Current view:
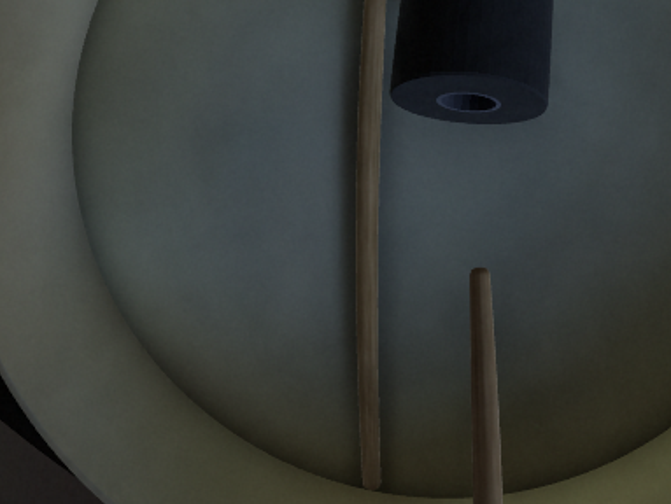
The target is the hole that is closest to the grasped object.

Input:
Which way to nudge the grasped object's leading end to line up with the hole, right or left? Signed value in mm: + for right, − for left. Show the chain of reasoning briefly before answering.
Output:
Leading end at (479, 267), hole at (468, 102)
Gap along the axis ≈ 31.3 mm
Pushed straight in, it lands at (492, 100)
Its miss has a component of 23.6 px right
Scale that way ≈ 5.42 px/mm
Offset = 23.6 / 5.42 = 4.4 mm
Answer: -4.4
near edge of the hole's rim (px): (468, 93)
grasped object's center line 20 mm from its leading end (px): (483, 377)
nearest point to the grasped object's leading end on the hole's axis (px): (455, 265)
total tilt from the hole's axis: 7°
